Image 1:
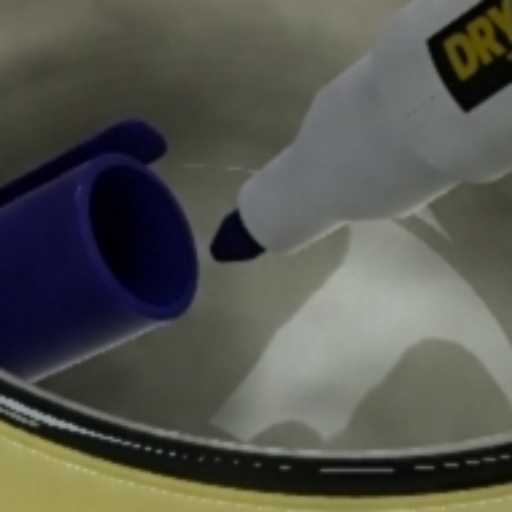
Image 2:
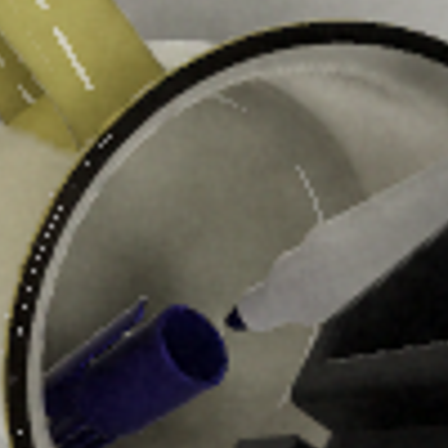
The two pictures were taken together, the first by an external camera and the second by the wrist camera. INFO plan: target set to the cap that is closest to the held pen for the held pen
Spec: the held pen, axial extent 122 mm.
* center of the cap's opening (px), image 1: [140, 235]
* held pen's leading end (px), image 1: [214, 254]
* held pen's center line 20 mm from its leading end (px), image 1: [372, 146]
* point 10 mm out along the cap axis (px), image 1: [229, 191]
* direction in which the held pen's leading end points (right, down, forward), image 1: [-0.52, 0.37, 0.77]
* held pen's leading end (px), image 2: [228, 324]
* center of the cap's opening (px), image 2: [193, 345]
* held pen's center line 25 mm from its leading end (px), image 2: [323, 277]
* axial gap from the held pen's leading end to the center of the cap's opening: 5 mm
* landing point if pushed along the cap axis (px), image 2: [208, 337]
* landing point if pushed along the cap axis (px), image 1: [167, 277]
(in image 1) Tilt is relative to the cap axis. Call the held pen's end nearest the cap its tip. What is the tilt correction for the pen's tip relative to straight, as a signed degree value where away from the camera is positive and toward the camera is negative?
-7°
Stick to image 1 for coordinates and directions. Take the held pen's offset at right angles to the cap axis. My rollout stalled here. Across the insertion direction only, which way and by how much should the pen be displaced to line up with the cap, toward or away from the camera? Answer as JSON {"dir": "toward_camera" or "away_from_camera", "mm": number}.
{"dir": "toward_camera", "mm": 1}
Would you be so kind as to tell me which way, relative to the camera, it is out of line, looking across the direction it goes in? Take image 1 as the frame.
Away from the camera
